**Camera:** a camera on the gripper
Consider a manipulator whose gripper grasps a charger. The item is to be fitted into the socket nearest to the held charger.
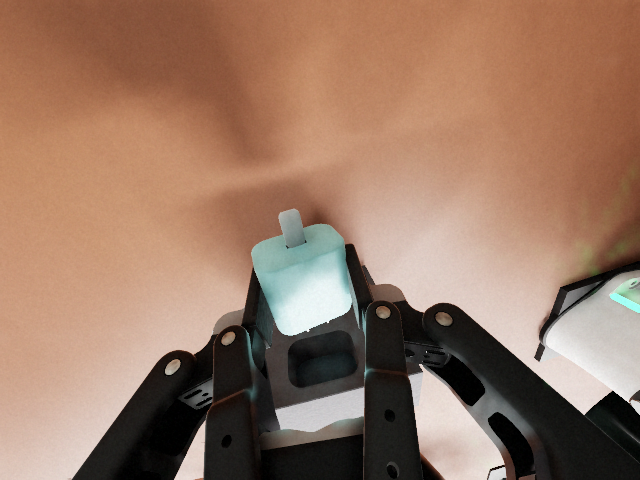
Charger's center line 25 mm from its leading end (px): [309, 293]
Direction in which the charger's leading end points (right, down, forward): [0.16, 0.85, 0.51]
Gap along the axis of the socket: 32 mm
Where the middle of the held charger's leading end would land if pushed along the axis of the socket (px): [325, 354]
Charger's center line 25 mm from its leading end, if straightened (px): [308, 294]
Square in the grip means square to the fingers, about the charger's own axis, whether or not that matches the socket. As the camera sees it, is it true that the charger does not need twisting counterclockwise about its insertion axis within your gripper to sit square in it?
Yes
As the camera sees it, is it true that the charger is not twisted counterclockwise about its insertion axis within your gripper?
No
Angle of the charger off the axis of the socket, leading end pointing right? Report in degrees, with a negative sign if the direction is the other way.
-1
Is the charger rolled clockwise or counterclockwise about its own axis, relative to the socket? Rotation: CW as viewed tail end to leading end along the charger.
Counterclockwise
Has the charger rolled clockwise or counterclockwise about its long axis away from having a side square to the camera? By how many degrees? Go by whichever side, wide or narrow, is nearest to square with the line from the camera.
8° counterclockwise
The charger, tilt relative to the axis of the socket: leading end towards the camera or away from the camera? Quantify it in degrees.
0°
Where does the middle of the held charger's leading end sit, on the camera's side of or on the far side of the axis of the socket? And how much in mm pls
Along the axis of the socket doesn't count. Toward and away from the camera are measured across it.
1 mm to the far side
